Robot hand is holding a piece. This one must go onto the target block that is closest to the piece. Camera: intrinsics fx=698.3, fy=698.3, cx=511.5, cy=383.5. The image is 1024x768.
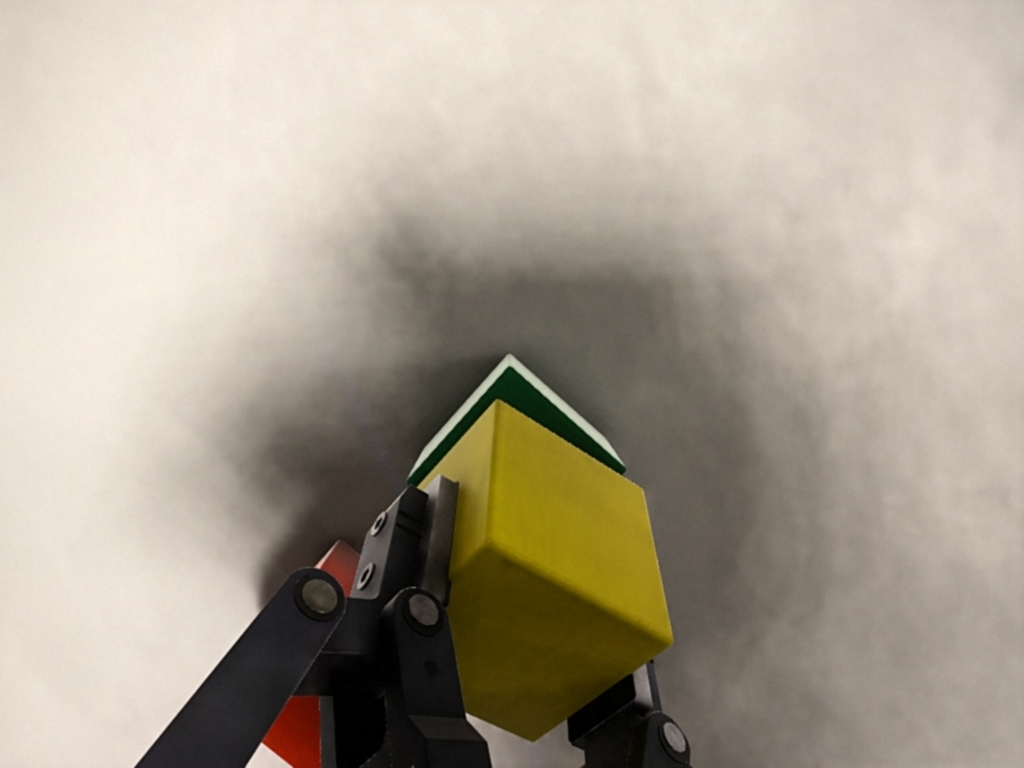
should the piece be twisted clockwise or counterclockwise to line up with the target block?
clockwise
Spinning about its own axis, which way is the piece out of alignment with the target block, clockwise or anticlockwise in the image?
It's out anticlockwise.
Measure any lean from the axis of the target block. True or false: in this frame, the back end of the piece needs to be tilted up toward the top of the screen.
True
